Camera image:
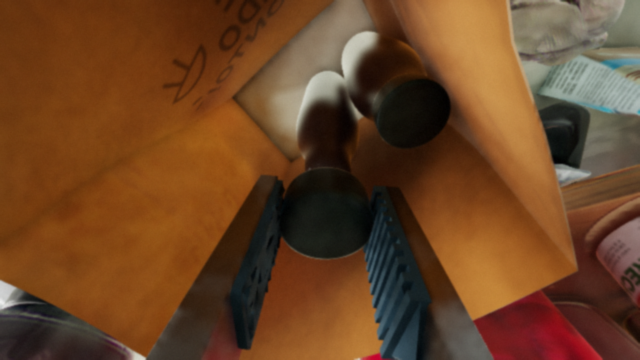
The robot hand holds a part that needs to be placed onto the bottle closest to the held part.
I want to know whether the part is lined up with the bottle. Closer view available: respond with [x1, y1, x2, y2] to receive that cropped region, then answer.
[240, 80, 450, 290]
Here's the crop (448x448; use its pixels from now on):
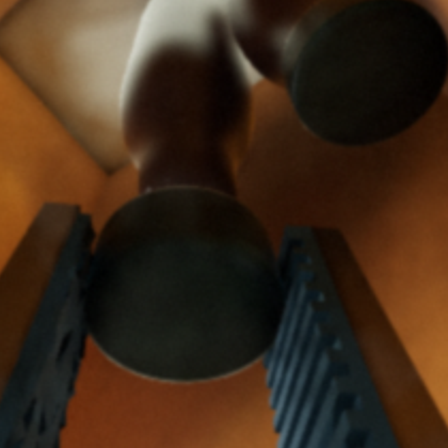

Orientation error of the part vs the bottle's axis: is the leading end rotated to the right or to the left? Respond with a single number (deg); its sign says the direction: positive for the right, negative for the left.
-1

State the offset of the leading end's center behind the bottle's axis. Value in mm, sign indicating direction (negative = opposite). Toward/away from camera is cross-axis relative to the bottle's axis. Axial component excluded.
-14

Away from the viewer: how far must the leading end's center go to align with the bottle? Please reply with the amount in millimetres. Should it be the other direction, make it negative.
14

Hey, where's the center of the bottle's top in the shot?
(186, 212)

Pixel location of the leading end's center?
(183, 259)

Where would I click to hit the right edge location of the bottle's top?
(228, 212)

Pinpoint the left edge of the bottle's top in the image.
(144, 211)

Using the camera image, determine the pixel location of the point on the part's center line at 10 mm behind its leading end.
(184, 299)

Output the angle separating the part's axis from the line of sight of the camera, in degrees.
40

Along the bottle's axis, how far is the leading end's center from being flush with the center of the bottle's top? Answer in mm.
34 mm

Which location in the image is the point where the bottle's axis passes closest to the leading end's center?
(186, 312)

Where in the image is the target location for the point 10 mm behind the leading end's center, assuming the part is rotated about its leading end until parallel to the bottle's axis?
(183, 300)

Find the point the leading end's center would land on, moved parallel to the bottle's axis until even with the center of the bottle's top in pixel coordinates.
(184, 164)
